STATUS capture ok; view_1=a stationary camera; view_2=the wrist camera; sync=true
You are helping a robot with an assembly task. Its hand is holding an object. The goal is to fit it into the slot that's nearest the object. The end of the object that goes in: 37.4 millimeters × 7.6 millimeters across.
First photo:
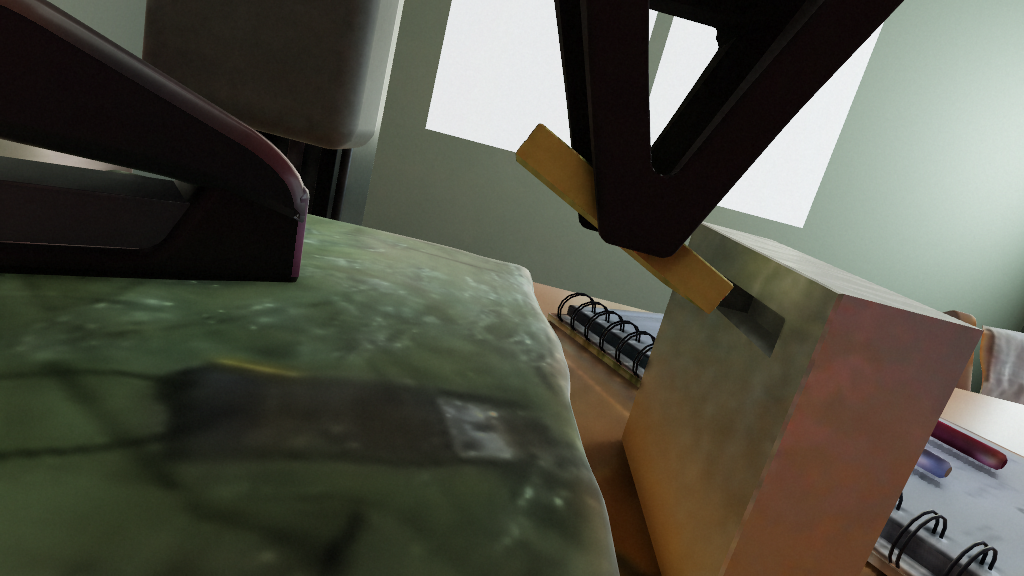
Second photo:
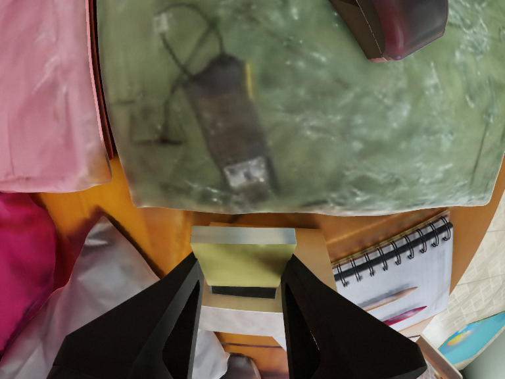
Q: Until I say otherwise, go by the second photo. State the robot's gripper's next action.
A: Tilt the object's tail end 25° further from the camera, pivoting on its leading end. Roll it 5° clockwise, as seen from its tail end. Move the object 2.8 mm further from the camera. Then slide it straight in.
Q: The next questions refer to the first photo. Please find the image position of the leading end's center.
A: [695, 285]
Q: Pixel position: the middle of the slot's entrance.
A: [743, 310]
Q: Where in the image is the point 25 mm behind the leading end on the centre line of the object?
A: [613, 217]
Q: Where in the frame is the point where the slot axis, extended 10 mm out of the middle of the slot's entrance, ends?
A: [702, 299]
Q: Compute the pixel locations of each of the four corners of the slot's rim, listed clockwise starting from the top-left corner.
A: [722, 273], [786, 319], [770, 358], [711, 304]
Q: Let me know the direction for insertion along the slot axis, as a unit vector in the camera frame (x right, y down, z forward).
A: [0.97, 0.25, 0.03]
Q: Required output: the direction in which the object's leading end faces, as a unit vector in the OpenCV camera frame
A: [0.78, 0.62, 0.11]
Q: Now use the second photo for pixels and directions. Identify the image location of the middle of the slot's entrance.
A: [242, 291]
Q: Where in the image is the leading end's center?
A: [243, 280]
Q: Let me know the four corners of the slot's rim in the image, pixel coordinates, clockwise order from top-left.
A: [211, 282], [276, 288], [276, 299], [208, 293]
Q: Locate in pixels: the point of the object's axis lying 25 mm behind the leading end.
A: [243, 263]
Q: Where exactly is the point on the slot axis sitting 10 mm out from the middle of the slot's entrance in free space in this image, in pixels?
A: [243, 279]
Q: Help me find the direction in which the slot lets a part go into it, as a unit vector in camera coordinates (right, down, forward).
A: [-0.04, 0.89, 0.45]
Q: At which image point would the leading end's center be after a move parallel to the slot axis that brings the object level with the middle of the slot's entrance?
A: [242, 295]
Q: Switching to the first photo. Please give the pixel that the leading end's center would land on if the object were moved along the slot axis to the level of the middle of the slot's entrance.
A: [747, 298]
